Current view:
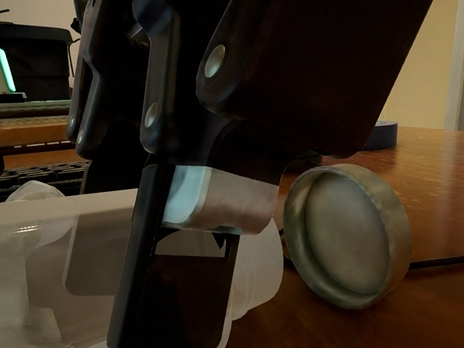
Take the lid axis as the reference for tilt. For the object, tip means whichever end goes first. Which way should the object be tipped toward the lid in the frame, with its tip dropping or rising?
rising
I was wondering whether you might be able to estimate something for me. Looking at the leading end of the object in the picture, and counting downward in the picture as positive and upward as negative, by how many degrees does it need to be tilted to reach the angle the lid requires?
-3°
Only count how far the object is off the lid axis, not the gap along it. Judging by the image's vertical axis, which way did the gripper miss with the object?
Up
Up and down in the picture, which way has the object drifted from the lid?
Up
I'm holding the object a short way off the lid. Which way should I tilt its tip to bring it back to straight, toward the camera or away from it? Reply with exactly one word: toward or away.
toward
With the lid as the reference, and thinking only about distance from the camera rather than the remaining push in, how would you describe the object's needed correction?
Closer to the camera
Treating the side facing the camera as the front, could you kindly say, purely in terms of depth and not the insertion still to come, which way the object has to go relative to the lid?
Toward the front
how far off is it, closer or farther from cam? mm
farther, 18 mm
